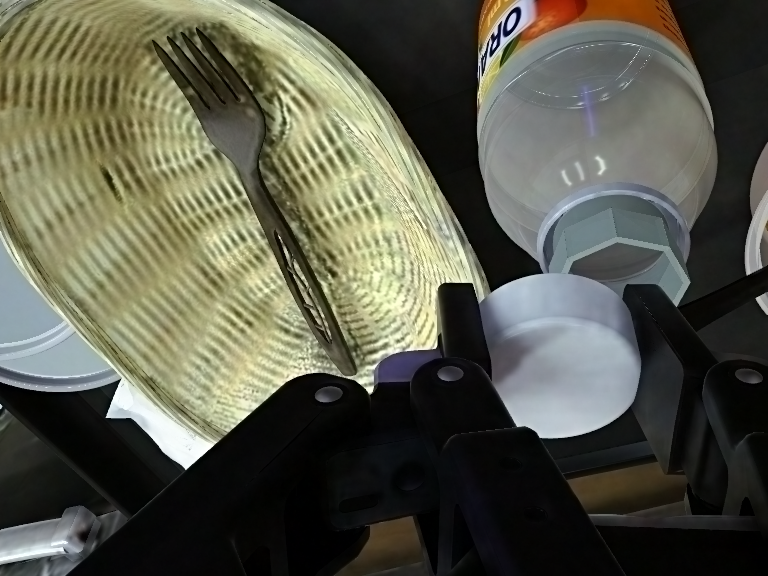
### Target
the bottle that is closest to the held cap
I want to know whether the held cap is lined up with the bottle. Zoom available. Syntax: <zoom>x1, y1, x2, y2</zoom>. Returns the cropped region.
<zoom>318, 100, 768, 550</zoom>
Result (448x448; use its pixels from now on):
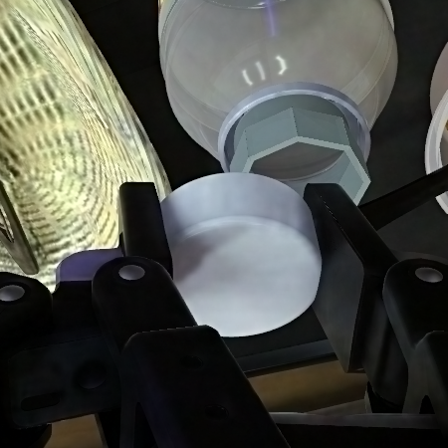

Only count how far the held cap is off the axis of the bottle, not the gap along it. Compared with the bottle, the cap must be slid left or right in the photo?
Right

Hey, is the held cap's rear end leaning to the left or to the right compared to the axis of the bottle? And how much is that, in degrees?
right, 1 degree
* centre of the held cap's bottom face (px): (229, 234)
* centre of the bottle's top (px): (301, 189)
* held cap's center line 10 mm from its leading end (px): (233, 269)
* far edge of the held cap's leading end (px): (240, 289)
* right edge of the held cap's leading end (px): (314, 222)
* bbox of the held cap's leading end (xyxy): [146, 171, 314, 290]
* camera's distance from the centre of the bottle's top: 18.1 cm
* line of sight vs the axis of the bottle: 42 degrees
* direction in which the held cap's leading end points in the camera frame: [0.07, -0.65, 0.76]
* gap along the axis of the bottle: 12.4 mm
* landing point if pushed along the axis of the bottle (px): (225, 195)
